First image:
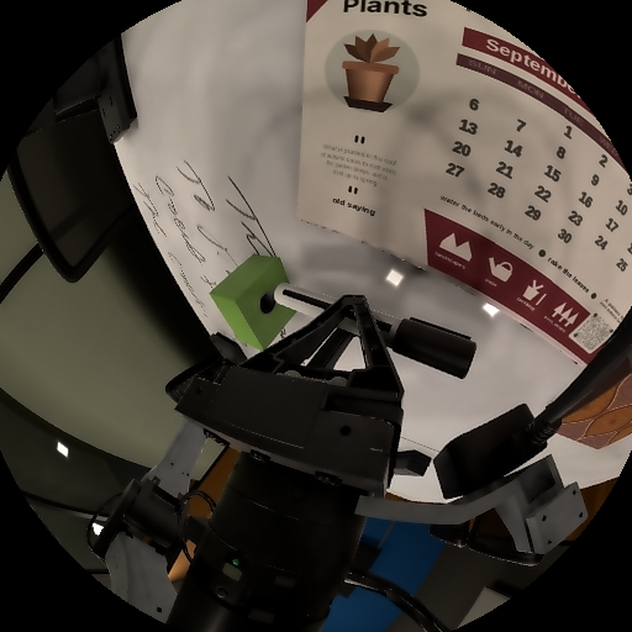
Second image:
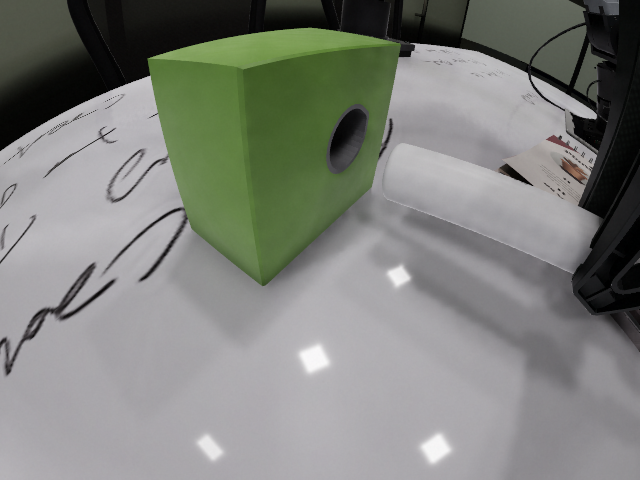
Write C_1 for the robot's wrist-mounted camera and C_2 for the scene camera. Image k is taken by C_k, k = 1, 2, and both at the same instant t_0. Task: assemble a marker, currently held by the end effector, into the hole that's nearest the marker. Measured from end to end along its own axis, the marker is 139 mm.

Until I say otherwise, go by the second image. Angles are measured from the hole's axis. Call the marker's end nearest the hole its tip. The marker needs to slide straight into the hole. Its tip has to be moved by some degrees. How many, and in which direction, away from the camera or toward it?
2 degrees, toward the camera.

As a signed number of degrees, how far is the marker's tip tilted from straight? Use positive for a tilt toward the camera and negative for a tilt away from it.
-2°

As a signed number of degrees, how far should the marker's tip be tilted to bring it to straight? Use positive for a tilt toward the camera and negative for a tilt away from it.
+2°

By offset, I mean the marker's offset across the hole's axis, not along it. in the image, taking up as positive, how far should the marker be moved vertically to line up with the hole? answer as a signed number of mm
+3.4 mm

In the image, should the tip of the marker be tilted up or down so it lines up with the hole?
up

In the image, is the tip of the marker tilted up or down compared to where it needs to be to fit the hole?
down

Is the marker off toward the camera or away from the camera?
away from the camera

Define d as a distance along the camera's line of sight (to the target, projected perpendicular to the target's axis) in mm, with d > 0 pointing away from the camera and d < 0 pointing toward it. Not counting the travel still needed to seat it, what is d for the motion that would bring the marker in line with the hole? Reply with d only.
-9.7
